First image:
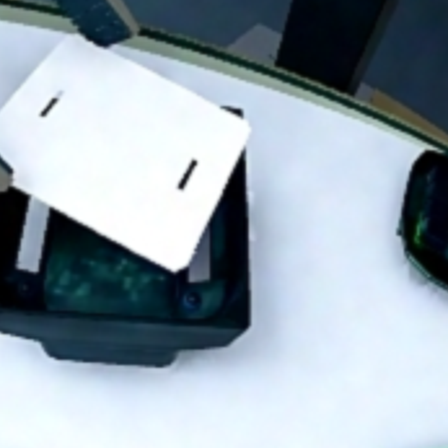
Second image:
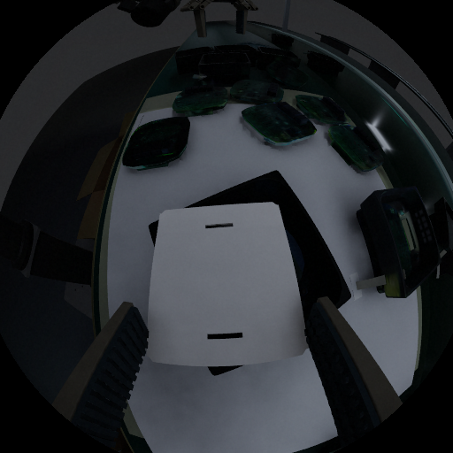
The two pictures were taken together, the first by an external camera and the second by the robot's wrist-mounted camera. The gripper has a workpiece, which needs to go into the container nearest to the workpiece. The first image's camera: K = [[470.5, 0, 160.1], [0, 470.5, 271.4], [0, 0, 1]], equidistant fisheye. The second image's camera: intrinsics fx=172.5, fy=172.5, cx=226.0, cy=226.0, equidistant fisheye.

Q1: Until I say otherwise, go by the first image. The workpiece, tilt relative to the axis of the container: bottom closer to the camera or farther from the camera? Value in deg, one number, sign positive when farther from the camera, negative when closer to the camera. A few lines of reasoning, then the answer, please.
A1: Bottom at (118, 138)
10 mm back along its center line: (123, 121)
If it were straight, that would be at (116, 118)
The difference has a component of 2.9 px closer to the camera
At about 2.32 px/mm, that's 2.9 / 2.32 = 1.2 mm
Its top leans asin(1.2 / 10) = 7° that way, so its bottom points farther from the camera
=> 7

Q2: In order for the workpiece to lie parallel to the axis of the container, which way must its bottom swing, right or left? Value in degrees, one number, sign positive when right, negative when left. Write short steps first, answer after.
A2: Bottom at (118, 138)
10 mm back along its center line: (123, 121)
If it were straight, that would be at (116, 118)
The difference has a component of 6.1 px right
At about 3.19 px/mm, that's 6.1 / 3.19 = 1.9 mm
Its top leans asin(1.9 / 10) = 11° that way, so its bottom points left
=> 11

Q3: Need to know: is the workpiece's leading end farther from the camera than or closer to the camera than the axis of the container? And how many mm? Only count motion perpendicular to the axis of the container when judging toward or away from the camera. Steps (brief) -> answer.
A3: Bottom at (118, 138), container at (111, 193)
Gap along the axis ≈ 9.7 mm
Pushed straight in, it lands at (119, 156)
Its miss has a component of 36.6 px farther from the camera
Scale that way ≈ 2.38 px/mm
Offset = 36.6 / 2.38 = 15.4 mm
=> Farther, 15.4 mm

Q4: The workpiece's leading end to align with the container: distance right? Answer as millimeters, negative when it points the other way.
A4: -4.0

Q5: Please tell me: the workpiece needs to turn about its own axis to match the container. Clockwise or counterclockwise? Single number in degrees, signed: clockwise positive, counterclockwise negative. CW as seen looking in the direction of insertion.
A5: -22

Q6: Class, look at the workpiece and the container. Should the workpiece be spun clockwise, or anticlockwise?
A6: anticlockwise
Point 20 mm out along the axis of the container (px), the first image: (106, 157)
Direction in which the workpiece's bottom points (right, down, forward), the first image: [-0.23, 0.30, 0.93]
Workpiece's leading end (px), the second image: (221, 276)
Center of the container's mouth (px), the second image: (252, 265)
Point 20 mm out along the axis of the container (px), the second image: (258, 259)
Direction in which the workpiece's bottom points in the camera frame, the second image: [0.04, 0.55, 0.84]
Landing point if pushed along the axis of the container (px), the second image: (222, 277)

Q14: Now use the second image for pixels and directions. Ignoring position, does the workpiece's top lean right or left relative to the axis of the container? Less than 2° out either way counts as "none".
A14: none
